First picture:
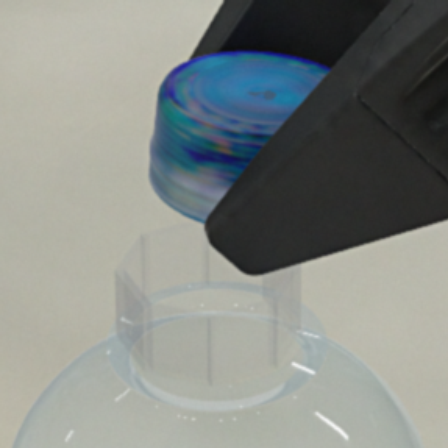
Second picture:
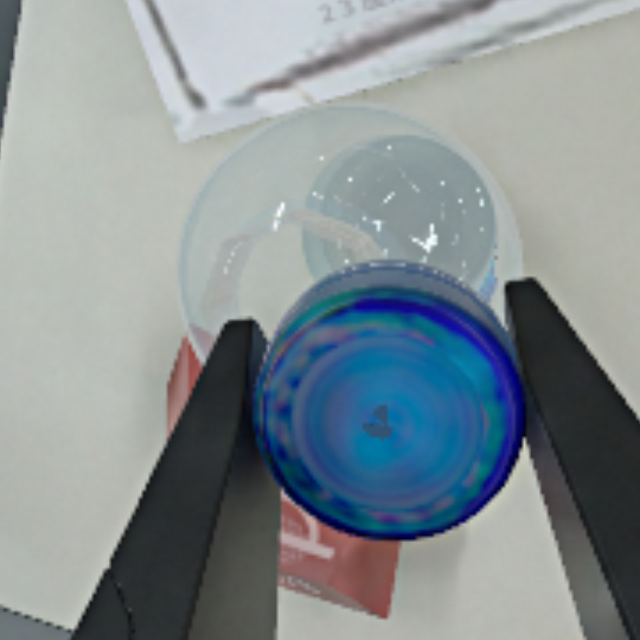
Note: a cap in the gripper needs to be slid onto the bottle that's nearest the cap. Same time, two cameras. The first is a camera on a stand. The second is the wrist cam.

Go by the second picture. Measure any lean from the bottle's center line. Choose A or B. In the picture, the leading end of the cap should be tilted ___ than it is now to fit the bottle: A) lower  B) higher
A
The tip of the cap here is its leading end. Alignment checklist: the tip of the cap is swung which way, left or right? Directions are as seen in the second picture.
left
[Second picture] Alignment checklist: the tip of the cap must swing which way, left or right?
right
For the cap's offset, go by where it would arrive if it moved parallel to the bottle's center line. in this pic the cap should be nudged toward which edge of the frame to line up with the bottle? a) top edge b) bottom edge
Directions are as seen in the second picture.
a
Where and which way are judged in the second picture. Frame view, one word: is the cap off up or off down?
down
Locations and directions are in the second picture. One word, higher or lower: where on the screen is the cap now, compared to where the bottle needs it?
lower
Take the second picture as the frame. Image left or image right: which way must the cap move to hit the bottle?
Image left
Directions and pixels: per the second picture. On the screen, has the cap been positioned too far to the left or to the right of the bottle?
It has been positioned too far to the right.
